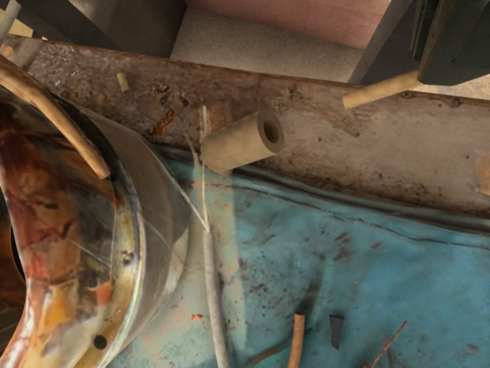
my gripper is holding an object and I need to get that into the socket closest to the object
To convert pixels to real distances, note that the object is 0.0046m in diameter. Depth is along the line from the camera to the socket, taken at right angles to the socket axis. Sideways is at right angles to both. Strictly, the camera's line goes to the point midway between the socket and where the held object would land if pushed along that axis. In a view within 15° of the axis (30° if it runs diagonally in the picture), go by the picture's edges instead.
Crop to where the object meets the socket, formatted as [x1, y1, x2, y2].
[220, 0, 460, 240]
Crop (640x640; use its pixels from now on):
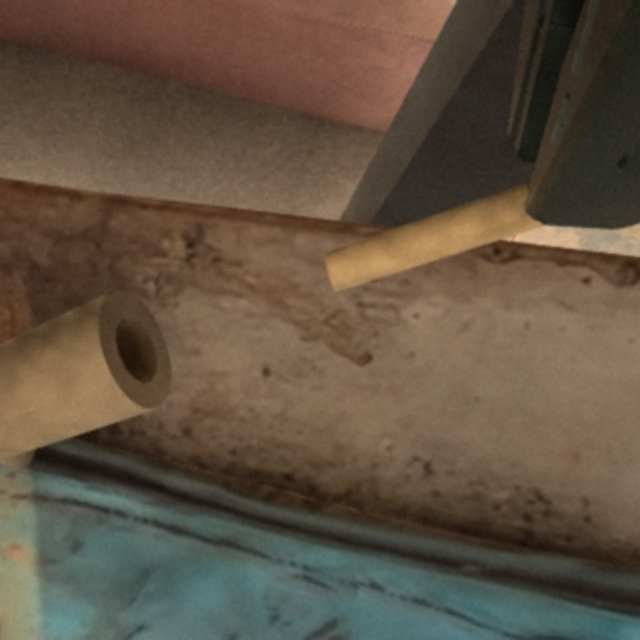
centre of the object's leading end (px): [331, 272]
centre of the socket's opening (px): [137, 349]
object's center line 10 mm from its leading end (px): [426, 240]
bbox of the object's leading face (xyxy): [325, 252, 337, 291]
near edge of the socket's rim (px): [119, 356]
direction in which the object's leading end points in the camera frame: [-0.83, 0.18, 0.53]
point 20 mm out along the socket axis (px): [271, 296]
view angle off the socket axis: 59°
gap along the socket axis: 27.5 mm
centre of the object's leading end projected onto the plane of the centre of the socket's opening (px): [137, 349]
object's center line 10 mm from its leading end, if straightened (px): [423, 235]
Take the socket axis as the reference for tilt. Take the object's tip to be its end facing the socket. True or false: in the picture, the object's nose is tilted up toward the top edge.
True
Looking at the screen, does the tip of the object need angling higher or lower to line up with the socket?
Lower
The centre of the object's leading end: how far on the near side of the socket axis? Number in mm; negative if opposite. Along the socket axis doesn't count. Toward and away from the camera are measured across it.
0.0
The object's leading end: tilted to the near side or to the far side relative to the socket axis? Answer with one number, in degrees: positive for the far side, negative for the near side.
-7
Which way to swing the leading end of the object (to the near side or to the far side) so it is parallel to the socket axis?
far side
